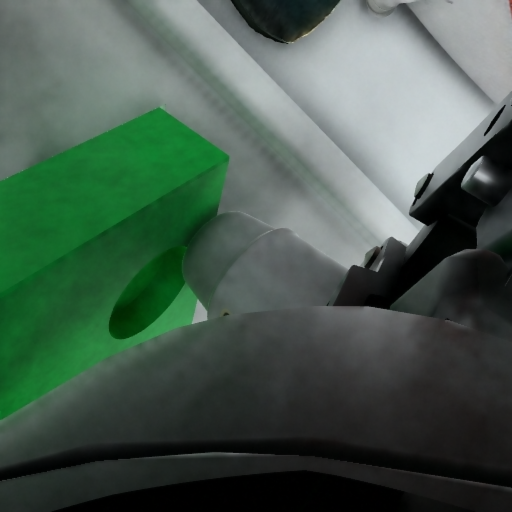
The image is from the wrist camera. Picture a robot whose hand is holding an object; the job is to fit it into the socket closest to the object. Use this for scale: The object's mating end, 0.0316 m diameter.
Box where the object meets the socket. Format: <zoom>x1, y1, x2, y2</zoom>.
<zoom>20, 50, 330, 360</zoom>
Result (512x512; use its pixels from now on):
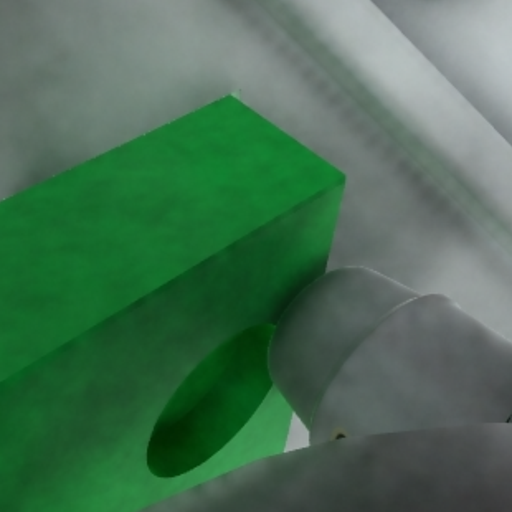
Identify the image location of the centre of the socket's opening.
(219, 401)
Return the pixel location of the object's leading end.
(311, 317)
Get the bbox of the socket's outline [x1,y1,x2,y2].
[147, 323, 285, 477]
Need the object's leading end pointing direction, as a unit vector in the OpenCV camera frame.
[-0.72, -0.58, 0.39]
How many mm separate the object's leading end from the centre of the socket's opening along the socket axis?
3 mm
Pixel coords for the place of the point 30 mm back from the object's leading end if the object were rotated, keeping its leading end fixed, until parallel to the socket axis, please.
(431, 409)
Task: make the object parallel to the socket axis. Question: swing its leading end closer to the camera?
Yes
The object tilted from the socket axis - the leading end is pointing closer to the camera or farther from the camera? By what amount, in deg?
Farther, 5°
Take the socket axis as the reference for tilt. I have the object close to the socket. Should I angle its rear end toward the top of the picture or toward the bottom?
Top
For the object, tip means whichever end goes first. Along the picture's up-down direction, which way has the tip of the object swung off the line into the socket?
Upward
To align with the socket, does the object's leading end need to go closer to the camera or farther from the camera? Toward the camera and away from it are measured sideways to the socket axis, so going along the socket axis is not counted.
Closer
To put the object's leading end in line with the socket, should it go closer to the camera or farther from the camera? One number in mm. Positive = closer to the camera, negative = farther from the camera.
+3
